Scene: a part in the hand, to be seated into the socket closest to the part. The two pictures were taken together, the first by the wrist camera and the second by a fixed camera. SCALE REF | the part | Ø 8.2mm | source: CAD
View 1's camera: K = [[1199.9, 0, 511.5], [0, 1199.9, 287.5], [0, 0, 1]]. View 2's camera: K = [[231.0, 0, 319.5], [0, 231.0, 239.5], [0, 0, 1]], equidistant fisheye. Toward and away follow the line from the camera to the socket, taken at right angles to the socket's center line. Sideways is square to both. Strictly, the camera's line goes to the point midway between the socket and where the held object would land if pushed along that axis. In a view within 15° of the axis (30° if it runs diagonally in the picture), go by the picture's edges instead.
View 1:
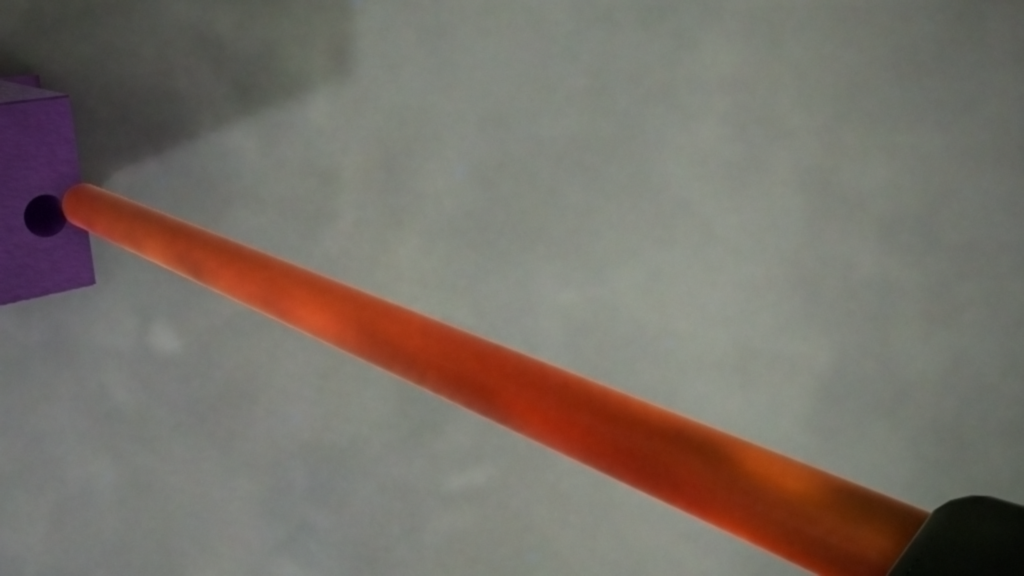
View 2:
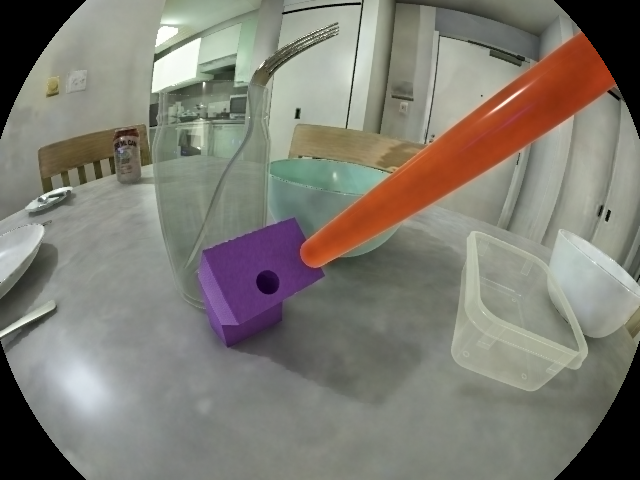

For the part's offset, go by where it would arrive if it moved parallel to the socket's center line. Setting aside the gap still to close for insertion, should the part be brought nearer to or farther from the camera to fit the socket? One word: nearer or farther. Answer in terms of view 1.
farther
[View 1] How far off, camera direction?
4.2 mm too close to the camera.
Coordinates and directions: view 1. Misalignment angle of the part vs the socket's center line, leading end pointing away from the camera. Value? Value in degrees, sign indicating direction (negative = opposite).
1
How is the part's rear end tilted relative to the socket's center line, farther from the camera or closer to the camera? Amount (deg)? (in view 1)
1 degree closer
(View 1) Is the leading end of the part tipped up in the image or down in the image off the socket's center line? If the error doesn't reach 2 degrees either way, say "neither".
neither
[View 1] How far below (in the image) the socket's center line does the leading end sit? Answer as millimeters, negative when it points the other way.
-4.8
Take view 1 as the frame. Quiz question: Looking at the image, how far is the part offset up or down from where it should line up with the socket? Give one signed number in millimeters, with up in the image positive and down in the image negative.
+4.8 mm
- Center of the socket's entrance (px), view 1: (46, 215)
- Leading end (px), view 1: (83, 204)
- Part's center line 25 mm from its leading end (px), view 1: (134, 226)
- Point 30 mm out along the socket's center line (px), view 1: (104, 240)
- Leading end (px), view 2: (312, 254)
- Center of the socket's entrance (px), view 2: (268, 282)
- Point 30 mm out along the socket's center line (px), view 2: (306, 260)
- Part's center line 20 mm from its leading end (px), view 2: (356, 225)
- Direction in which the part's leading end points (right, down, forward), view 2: [-0.50, 0.36, 0.79]
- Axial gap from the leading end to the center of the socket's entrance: 24.5 mm
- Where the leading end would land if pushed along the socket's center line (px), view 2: (280, 272)
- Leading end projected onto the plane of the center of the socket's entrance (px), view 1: (36, 186)
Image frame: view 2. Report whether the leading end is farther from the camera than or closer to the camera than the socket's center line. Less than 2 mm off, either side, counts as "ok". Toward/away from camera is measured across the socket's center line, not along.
Farther
